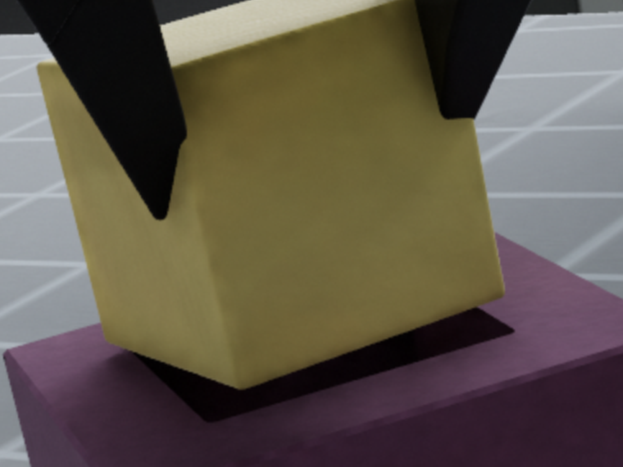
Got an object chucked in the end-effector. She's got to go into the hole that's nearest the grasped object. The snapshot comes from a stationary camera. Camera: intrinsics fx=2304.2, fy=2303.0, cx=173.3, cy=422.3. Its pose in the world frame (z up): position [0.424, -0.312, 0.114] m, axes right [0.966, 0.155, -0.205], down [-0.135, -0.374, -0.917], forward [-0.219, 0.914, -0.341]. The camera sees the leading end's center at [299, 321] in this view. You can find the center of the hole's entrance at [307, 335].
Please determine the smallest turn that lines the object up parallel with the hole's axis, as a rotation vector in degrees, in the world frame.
[3, 1, 0]

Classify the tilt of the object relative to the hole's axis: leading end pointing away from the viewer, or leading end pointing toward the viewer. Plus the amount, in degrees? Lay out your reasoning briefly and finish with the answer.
If it were straight, the object would be seen about 72° from end-on
It's seen about 75° from end-on
Its top leans 75 - 72 = 3° away from the viewer, so its leading end points toward the viewer
Answer: 3° toward

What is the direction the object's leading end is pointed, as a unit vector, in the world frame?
[0.02, -0.05, -1.00]

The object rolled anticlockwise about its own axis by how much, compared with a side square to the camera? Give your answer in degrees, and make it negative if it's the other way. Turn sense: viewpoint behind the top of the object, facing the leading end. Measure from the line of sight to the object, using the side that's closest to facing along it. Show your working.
Across its leading end, its midline runs from [165, 367] to [426, 277]
Square to the camera, that would run from [151, 352] to [447, 289]
So it's rolled about 25° anticlockwise
Answer: 25

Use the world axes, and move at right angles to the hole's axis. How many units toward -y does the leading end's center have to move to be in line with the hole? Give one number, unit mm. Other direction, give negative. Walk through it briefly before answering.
Move to the right ≈ 0.6 mm, along [0.99, 0.17, 0.00]
Move away from the viewer ≈ 0.3 mm, along [-0.17, 0.99, 0.00]
y: 0.6 × 0.17 + 0.3 × 0.99 = 0.4 mm
Answer: -0.4

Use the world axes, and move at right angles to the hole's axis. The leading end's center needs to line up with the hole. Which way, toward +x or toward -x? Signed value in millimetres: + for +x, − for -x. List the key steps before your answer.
Move to the right ≈ 0.6 mm, along [0.99, 0.17, 0.00]
Move away from the viewer ≈ 0.3 mm, along [-0.17, 0.99, 0.00]
x: 0.6 × 0.99 + 0.3 × -0.17 = 0.5 mm
Answer: 0.5

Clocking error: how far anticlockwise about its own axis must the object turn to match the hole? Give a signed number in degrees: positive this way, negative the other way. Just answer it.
-10

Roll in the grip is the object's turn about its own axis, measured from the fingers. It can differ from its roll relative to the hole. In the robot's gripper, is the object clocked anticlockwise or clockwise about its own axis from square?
anticlockwise

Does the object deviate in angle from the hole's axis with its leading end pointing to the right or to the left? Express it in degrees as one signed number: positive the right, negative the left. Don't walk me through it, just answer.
0

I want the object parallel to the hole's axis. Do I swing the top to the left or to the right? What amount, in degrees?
0°

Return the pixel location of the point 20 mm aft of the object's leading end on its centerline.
[263, 151]

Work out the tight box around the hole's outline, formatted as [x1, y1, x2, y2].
[118, 258, 518, 425]

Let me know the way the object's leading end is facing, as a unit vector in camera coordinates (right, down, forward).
[0.21, 0.93, 0.29]

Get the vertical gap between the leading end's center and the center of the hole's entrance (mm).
2.0

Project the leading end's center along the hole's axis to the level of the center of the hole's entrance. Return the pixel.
[302, 337]

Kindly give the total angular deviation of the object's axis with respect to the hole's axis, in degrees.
3
